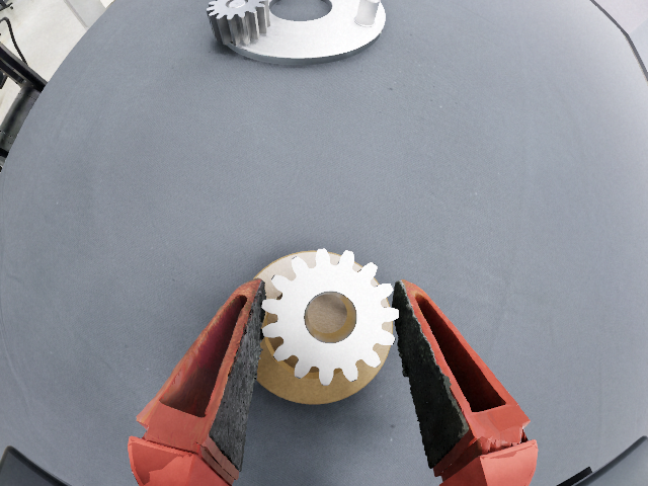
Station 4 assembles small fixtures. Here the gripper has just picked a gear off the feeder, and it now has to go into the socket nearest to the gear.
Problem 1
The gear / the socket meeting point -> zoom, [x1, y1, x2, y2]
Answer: [140, 190, 410, 460]
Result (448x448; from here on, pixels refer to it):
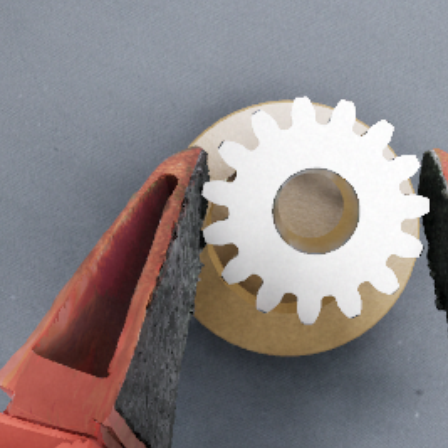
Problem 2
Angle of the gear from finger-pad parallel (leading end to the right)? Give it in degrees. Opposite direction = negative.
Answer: 0
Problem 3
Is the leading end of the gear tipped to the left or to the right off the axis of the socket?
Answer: right
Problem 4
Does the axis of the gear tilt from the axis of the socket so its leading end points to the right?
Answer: yes
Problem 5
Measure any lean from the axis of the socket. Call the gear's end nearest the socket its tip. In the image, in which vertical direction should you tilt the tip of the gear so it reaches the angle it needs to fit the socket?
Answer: Up
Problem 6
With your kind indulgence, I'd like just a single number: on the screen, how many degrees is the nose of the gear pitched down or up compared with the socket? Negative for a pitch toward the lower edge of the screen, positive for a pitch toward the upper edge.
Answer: -3°
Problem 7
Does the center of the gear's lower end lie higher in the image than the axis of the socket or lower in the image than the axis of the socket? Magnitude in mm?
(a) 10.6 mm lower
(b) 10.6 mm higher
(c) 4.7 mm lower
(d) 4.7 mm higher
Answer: b
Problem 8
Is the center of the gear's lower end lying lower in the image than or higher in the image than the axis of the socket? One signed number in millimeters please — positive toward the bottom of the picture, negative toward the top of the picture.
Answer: -10.6
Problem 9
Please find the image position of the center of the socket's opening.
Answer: (290, 234)
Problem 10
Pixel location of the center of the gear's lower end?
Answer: (310, 205)
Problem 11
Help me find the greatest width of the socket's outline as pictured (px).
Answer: 167
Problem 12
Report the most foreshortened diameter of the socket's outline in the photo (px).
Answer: 162
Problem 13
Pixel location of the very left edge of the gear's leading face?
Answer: (219, 204)
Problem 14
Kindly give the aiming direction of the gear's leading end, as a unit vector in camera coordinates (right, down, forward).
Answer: [-0.03, 0.20, 0.98]
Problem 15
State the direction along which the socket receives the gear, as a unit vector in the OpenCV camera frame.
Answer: [-0.08, 0.15, 0.99]
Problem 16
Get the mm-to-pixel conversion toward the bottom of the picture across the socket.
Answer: 3.5
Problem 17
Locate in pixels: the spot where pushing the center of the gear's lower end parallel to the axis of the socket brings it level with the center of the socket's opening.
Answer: (303, 196)
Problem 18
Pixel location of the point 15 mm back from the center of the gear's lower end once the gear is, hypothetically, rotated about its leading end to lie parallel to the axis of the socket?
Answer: (317, 212)
